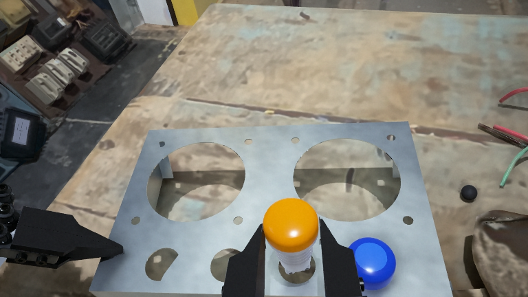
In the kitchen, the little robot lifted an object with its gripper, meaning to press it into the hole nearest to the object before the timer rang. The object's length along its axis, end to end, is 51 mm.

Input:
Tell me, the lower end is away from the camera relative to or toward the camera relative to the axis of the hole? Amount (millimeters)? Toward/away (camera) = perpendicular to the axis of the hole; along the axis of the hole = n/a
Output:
0 mm
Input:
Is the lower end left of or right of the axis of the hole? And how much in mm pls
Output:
0 mm
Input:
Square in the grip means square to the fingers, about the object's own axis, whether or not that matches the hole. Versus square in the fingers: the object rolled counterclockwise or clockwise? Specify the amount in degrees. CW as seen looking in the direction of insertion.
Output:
counterclockwise, 12.6°
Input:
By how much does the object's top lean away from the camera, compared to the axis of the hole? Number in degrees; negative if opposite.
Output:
-0.5
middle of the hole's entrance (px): (296, 265)
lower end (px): (296, 264)
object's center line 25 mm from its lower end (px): (293, 242)
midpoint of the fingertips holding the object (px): (290, 222)
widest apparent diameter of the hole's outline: 37 px
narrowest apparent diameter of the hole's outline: 35 px
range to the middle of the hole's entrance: 23.7 cm
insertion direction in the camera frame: [0.12, 0.67, 0.73]
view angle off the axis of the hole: 25.7°
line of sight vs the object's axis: 25.5°
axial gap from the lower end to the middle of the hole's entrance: 3 mm
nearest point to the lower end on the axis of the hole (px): (296, 263)
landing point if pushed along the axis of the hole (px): (296, 266)
